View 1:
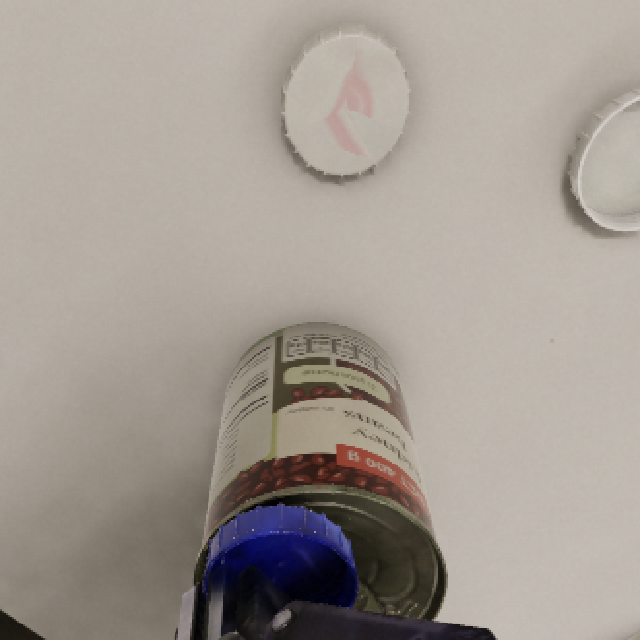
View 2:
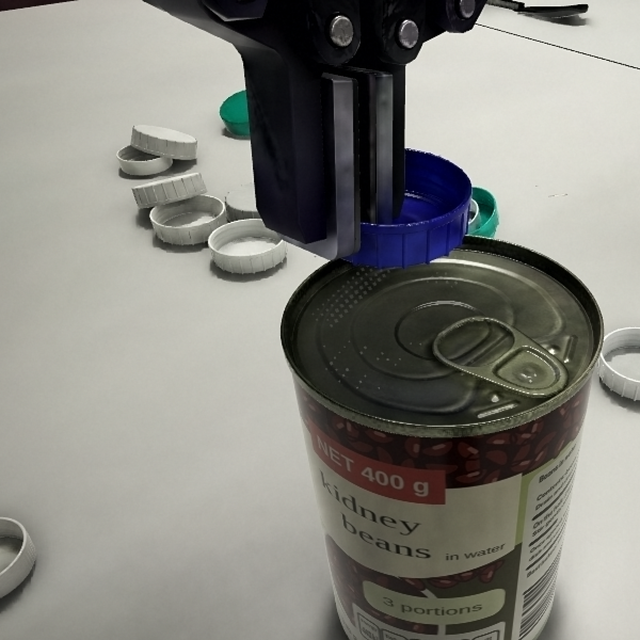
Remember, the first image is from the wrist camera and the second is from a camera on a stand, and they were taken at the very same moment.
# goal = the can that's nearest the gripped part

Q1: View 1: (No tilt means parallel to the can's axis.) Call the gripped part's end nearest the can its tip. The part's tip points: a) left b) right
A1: a
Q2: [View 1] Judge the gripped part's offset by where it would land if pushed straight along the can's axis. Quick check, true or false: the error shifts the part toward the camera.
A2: True
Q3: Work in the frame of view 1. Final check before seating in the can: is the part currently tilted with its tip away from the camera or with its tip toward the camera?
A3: It is tilted with its tip 2° toward the camera.
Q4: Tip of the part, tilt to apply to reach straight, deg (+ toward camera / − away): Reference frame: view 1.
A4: -2°
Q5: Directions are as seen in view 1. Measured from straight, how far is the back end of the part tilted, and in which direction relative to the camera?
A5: 2°, away from the camera
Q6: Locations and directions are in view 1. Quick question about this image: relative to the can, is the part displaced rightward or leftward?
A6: It's displaced leftward.
